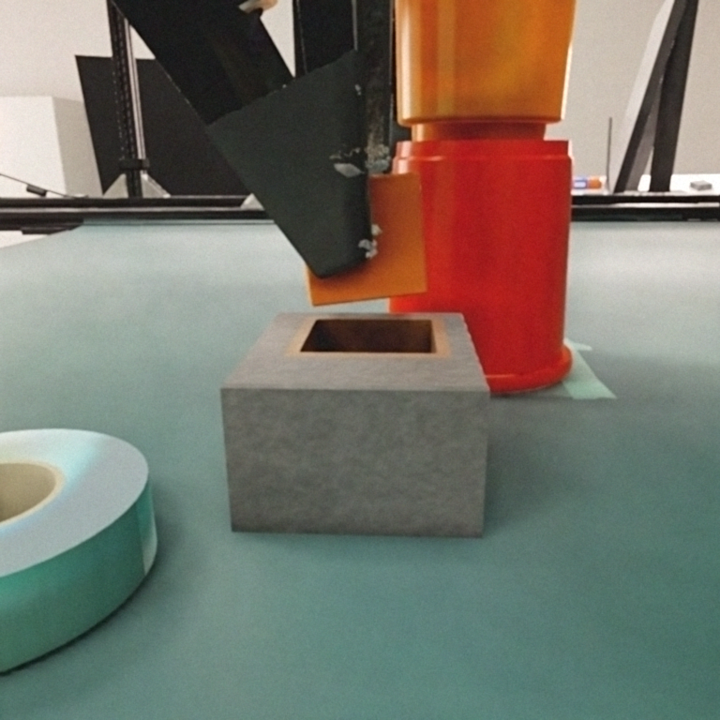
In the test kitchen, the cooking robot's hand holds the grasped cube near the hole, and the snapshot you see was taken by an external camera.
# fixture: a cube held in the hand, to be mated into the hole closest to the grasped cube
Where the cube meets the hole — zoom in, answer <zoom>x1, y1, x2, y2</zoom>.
<zoom>260, 210, 520, 470</zoom>
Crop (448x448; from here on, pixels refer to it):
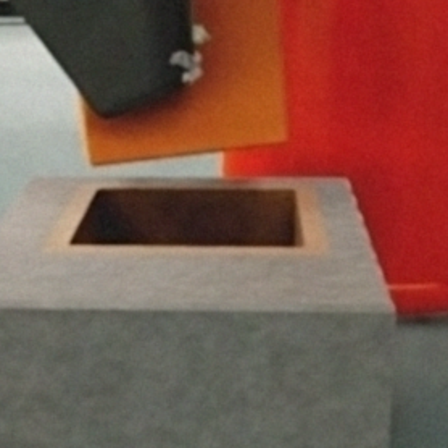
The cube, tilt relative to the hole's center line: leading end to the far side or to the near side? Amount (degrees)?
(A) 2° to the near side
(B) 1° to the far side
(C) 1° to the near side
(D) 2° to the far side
A
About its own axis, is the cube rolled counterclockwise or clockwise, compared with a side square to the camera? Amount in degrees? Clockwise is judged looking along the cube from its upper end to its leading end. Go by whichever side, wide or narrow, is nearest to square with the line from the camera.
Counterclockwise, 6°
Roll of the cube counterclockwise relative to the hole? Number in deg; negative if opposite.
10
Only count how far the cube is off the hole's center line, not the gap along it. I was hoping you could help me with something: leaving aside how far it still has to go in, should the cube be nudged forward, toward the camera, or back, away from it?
forward
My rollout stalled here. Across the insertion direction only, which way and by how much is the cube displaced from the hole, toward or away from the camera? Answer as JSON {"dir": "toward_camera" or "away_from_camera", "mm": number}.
{"dir": "away_from_camera", "mm": 8.0}
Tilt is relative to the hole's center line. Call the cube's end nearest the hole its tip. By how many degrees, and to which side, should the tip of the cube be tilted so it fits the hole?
5° to the left
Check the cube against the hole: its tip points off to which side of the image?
Right
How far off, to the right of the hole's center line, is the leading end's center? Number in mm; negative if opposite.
-1.5
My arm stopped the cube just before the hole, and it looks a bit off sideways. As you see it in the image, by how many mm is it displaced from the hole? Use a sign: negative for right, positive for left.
+1.5 mm
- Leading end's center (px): (178, 140)
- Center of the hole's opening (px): (191, 214)
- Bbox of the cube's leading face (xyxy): [81, 117, 290, 169]
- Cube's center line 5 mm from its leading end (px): (174, 102)
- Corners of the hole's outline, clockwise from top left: (97, 188), (295, 189), (305, 247), (66, 245)
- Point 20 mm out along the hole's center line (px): (190, 55)
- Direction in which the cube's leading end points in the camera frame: [0.10, 0.96, 0.27]
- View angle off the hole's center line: 75°
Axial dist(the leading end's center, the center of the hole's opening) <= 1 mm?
No
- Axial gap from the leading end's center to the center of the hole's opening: 7.9 mm
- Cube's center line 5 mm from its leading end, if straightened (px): (178, 102)
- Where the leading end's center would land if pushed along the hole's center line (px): (179, 199)
